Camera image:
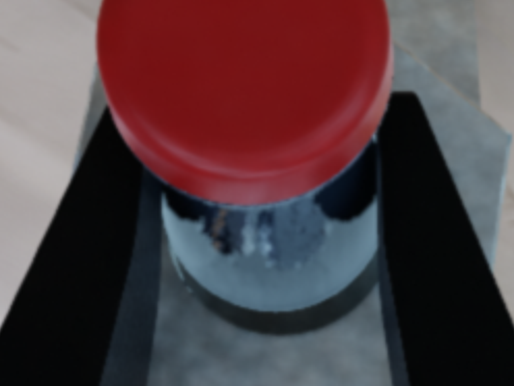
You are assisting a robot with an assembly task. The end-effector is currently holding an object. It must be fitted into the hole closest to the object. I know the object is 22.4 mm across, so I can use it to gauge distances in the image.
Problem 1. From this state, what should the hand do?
It's lined up and straight, so slide it straight in.
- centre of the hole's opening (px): [280, 217]
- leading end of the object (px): [275, 198]
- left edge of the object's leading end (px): [163, 199]
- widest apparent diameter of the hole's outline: 232 px
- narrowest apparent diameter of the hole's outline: 229 px
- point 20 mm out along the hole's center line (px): [277, 191]
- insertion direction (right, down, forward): [0.03, 0.27, 0.96]
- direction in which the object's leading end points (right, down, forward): [0.05, 0.29, 0.96]
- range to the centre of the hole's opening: 16.7 cm
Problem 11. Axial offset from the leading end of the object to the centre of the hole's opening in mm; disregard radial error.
Unclear when looking along the axis: about 13 to 30 mm. A side view would help.
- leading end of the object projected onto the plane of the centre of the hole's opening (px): [277, 218]
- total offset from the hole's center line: 0 mm
